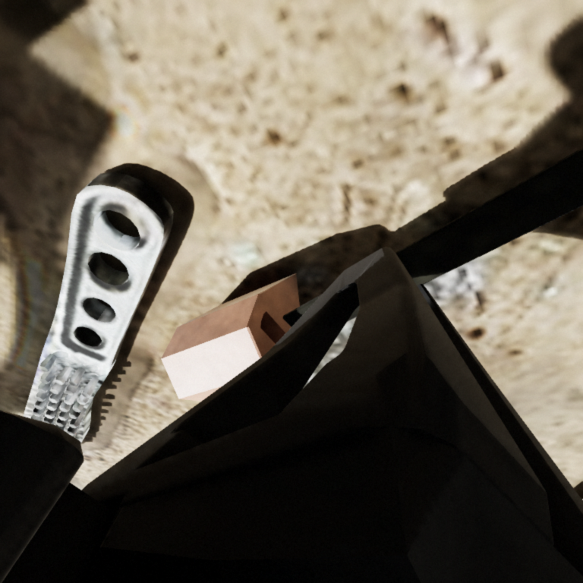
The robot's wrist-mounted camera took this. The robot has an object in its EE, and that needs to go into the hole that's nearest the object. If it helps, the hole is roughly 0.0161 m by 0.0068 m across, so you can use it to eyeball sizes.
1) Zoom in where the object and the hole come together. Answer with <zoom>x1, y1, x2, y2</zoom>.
<zoom>230, 290, 330, 390</zoom>
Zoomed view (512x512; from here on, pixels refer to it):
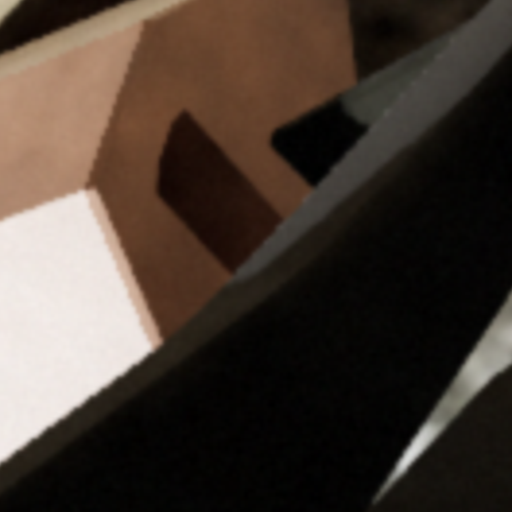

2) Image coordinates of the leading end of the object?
(329, 200)

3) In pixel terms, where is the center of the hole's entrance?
(247, 234)

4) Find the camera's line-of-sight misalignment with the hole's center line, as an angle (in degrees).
57°

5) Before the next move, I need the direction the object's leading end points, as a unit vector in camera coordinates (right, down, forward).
[-0.70, 0.42, 0.58]

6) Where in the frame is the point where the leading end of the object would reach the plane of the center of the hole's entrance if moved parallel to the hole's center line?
(263, 222)

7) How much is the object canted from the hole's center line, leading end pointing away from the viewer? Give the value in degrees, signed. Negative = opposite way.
7

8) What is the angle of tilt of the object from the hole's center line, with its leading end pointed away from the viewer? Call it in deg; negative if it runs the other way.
7

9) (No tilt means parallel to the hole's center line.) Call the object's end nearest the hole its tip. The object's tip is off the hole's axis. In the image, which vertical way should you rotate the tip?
Up

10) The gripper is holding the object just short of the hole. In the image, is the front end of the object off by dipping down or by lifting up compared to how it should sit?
down

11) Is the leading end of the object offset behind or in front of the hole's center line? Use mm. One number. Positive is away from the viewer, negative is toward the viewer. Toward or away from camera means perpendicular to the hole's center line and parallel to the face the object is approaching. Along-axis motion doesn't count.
2

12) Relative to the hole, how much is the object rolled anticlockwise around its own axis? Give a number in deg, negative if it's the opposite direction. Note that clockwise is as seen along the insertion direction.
-6

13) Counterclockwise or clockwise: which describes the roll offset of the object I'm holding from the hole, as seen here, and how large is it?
Clockwise, 6°.
